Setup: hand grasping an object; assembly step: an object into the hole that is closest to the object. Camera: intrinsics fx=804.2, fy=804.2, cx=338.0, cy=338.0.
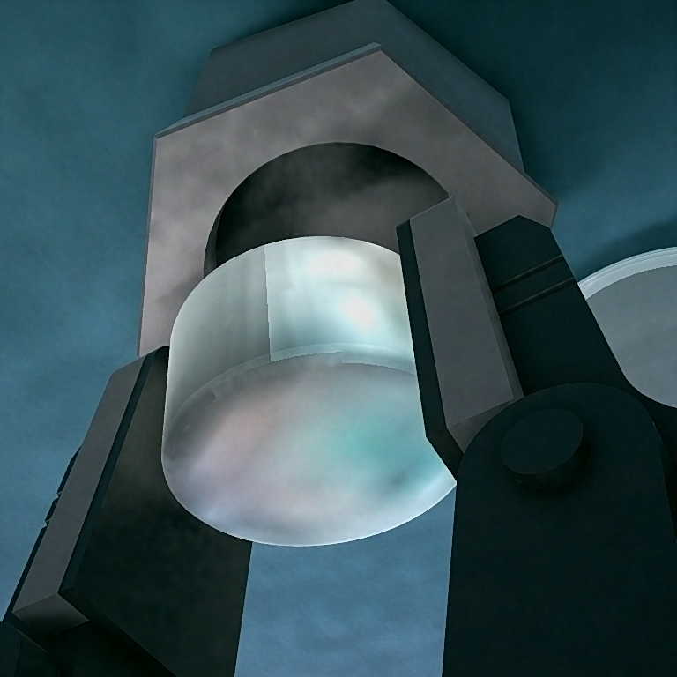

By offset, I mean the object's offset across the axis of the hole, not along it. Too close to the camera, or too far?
Too far.

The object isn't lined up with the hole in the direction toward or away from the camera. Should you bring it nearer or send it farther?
Nearer

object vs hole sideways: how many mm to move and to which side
3.5 mm, right

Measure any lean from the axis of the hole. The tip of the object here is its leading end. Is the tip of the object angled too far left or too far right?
Too far left

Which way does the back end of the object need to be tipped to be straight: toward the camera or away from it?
The back end needs to be tipped toward the camera.

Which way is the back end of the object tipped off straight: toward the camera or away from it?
The back end is tipped away from the camera.
